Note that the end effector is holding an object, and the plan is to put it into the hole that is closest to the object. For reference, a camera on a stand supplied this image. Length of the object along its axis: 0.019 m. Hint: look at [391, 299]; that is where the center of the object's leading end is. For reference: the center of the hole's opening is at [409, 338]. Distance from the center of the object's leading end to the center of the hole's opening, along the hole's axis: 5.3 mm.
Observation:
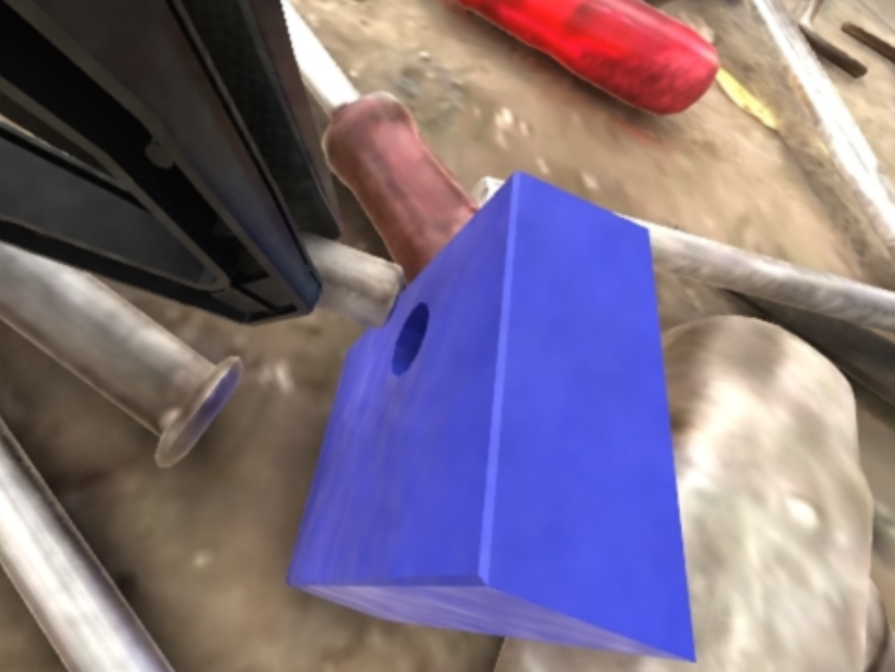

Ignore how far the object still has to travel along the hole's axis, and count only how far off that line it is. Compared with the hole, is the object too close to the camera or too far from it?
Too close
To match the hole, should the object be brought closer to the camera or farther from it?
Farther
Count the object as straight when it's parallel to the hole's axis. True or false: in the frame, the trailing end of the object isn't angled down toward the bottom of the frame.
False
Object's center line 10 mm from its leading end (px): [327, 275]
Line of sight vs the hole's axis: 72°
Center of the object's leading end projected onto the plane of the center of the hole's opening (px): [425, 313]
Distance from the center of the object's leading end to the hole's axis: 4.9 mm
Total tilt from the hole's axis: 3°
